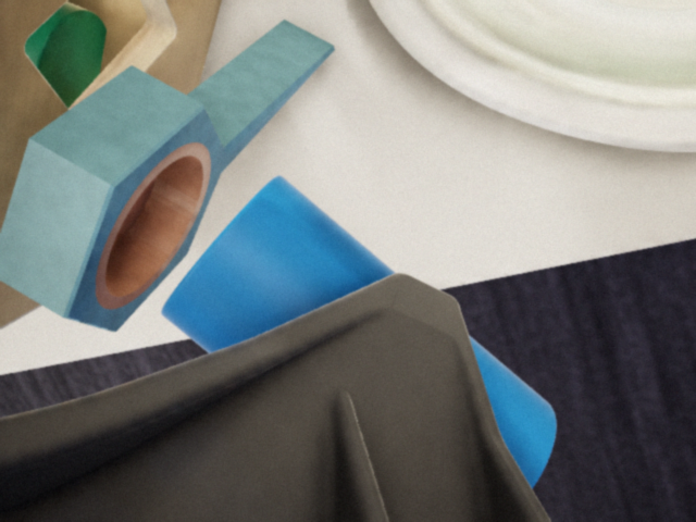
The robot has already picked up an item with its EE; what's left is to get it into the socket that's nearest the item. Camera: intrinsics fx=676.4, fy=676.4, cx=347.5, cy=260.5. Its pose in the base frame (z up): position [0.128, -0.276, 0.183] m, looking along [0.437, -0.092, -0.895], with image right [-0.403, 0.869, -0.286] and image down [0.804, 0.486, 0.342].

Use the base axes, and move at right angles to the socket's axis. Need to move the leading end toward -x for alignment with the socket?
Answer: No
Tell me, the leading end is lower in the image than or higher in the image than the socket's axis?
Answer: Higher
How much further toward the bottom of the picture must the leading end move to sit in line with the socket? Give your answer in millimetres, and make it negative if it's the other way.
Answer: +3.1
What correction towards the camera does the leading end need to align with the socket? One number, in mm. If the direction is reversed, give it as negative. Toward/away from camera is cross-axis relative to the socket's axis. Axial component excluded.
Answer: -20.8
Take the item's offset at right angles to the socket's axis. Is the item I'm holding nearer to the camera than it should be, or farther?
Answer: It's nearer than it should be.
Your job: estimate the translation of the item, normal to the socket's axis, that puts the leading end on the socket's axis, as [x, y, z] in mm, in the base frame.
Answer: [13.3, 0.0, -16.3]
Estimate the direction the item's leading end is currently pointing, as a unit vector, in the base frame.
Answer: [-0.25, -0.96, 0.08]
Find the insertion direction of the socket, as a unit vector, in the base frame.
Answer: [0.00, -1.00, 0.00]
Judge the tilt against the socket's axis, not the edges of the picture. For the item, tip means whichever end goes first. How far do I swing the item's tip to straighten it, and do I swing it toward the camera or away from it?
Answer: 11.7°, away from the camera
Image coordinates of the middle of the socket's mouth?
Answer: [157, 227]
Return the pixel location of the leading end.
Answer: [220, 242]
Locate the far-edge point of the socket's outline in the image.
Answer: [180, 239]
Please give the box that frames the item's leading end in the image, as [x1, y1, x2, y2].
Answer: [159, 173, 279, 312]
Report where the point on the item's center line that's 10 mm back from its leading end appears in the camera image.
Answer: [267, 282]
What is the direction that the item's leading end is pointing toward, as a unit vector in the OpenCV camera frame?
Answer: [-0.76, -0.64, -0.09]
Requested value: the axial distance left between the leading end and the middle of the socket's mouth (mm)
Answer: 18.1
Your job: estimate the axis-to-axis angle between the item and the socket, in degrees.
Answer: 15.4
